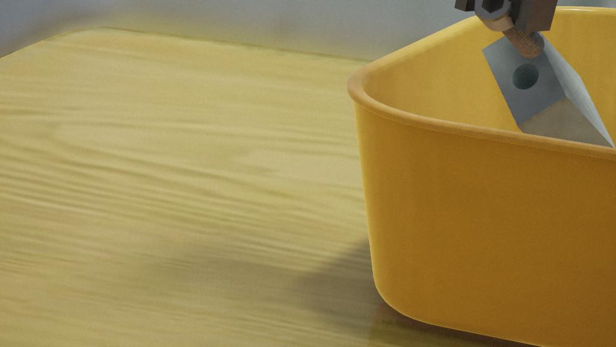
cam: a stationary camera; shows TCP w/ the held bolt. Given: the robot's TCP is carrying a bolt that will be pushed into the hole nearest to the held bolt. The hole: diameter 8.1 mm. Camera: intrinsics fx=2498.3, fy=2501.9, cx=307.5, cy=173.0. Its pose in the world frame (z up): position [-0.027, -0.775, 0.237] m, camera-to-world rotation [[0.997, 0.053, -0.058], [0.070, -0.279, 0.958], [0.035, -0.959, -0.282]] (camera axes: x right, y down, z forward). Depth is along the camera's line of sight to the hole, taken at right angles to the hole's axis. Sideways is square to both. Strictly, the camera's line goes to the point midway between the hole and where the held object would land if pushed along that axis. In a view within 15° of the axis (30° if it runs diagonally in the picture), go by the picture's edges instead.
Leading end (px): (532, 46)
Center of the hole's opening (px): (525, 76)
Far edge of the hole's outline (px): (517, 67)
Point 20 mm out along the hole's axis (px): (497, 46)
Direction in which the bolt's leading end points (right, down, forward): [0.44, 0.38, 0.81]
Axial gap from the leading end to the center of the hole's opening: 17.0 mm
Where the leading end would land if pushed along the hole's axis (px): (555, 72)
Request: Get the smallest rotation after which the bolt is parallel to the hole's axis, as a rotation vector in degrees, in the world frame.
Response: [0, -1, -1]
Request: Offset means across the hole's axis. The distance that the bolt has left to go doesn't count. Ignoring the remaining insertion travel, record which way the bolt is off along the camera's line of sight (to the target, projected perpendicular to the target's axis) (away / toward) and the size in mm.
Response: Toward, 5.9 mm
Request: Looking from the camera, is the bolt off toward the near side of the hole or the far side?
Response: Near side
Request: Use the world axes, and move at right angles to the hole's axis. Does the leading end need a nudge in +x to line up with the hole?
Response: No
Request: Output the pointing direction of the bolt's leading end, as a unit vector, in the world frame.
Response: [0.41, 0.70, -0.58]
